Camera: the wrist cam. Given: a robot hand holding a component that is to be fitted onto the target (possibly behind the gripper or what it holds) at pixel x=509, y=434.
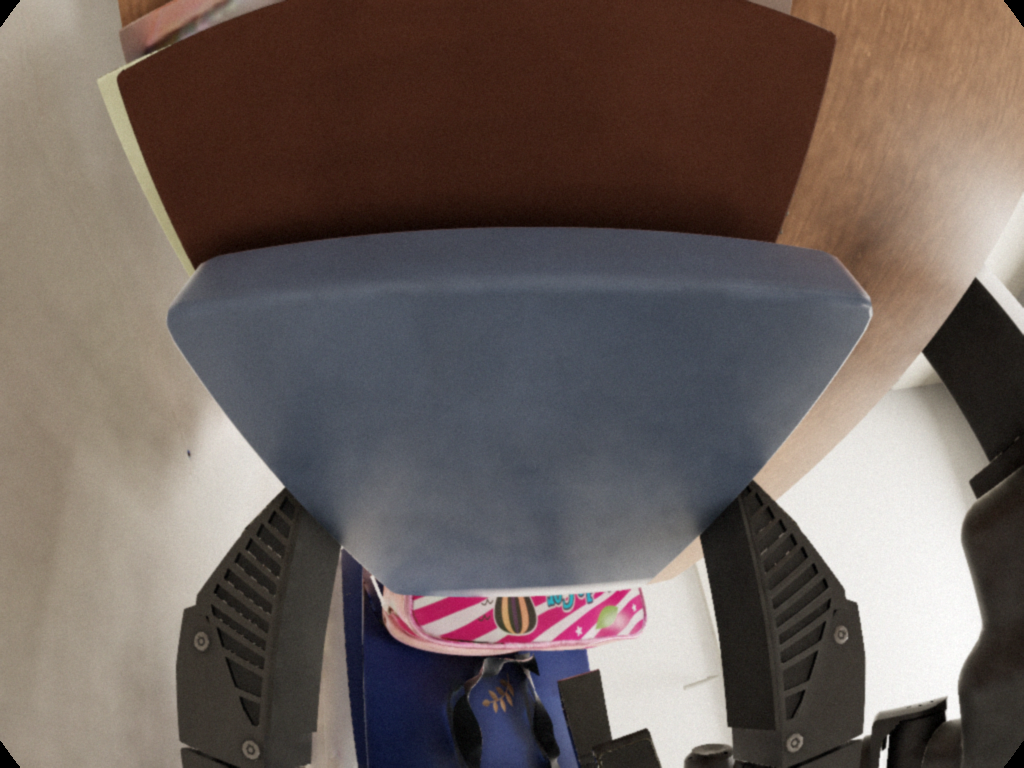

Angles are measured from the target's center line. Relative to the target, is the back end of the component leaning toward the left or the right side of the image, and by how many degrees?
Toward the left side, 6 degrees
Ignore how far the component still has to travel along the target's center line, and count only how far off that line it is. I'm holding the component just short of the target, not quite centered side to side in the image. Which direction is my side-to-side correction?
Leftward.
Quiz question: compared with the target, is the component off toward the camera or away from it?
Away from it
